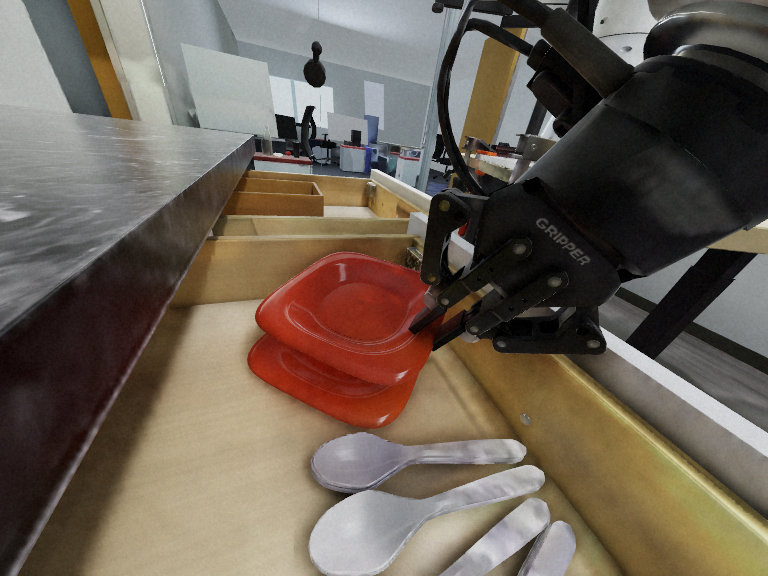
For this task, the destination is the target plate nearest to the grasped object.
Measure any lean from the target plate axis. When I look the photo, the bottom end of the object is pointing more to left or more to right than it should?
right

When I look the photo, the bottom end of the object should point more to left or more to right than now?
left

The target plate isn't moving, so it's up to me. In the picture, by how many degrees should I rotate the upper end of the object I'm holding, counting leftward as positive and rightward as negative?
-1.7°

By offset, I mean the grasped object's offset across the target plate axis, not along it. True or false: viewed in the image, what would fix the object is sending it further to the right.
False

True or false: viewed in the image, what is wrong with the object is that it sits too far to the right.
True

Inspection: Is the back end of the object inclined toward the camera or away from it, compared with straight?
The back end is inclined 4.0° toward the camera.

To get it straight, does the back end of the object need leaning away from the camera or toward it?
Away from the camera

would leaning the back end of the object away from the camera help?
yes
